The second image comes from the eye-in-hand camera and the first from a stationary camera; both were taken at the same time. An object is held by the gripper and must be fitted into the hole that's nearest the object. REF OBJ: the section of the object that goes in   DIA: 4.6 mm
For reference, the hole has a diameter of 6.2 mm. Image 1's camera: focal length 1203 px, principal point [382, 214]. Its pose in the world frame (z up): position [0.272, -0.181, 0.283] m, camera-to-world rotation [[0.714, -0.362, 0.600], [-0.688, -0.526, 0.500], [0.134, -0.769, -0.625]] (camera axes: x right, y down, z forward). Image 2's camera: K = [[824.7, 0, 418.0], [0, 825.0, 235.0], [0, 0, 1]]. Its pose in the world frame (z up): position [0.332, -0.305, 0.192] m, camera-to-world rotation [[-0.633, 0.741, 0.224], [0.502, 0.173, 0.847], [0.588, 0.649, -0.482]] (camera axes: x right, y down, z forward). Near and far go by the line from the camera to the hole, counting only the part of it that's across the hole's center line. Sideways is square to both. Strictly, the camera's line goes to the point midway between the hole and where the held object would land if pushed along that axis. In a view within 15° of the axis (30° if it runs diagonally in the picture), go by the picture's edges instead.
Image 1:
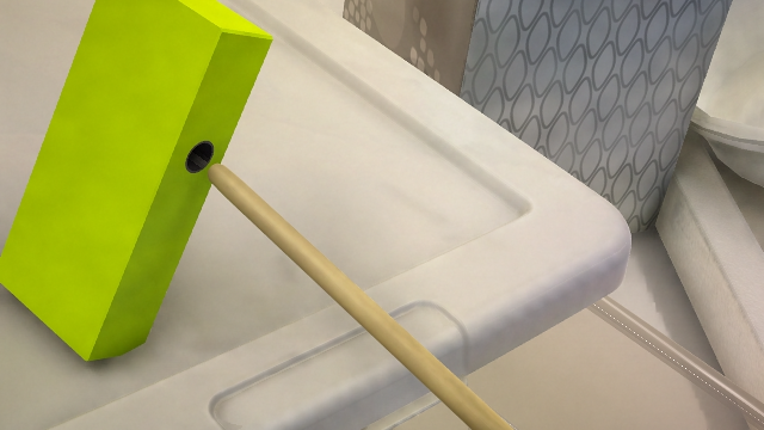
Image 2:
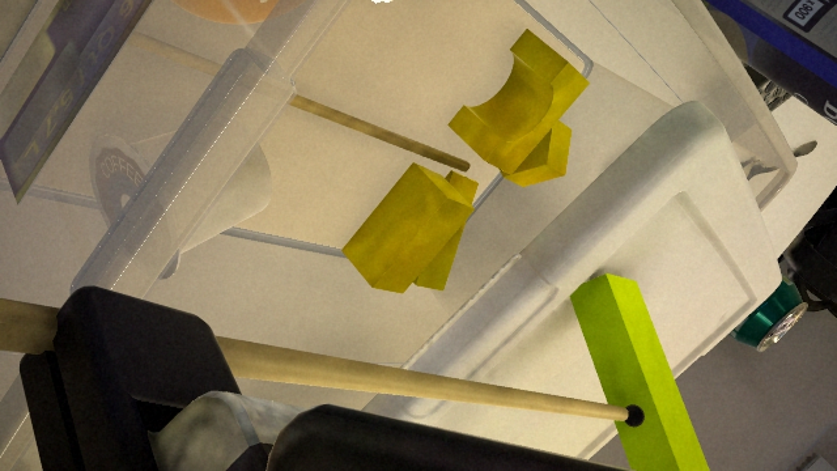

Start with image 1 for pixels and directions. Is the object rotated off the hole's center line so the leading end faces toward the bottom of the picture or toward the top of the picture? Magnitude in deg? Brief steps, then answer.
Leading end at [213, 170]
50 mm back along its center line: [388, 333]
If it were straight, that would be at [403, 309]
The difference has a component of 27.5 px toward the bottom of the picture
At about 5.72 px/mm, that's 27.5 / 5.72 = 4.8 mm
Its tail end leans asin(4.8 / 50) = 6° that way, so its leading end points toward the top of the picture
=> up, 6 degrees
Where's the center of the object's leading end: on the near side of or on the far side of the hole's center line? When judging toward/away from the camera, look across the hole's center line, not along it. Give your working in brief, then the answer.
Image 1: leading end at [213, 170], hole at [199, 157]
Image 2: leading end at [623, 414], hole at [633, 415]
Let g be the gap along the axis, d the offset away from image 1's camera, and s the offset downward in image 1
s ≈ 0.4 mm
In image 1 it looks 3.7 mm out along the axis: 0.81 g + 0.59 d = 3.7
In image 2 it looks 2.9 mm out along the axis: 0.32 g + 0.92 d - 0.24 s = 2.9
Solving: g = 2.9 mm, d = 2.2 mm
=> far side
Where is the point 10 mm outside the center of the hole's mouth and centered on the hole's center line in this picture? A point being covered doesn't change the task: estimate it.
[234, 182]
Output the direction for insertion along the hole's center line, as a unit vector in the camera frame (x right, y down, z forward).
[-0.73, -0.50, 0.47]
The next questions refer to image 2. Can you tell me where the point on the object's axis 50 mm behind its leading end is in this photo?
[558, 404]
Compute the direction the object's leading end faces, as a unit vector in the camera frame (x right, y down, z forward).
[0.56, 0.23, 0.80]
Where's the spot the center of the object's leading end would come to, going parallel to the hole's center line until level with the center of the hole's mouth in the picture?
[626, 413]
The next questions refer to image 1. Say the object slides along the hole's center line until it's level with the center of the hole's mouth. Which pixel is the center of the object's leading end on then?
[204, 163]
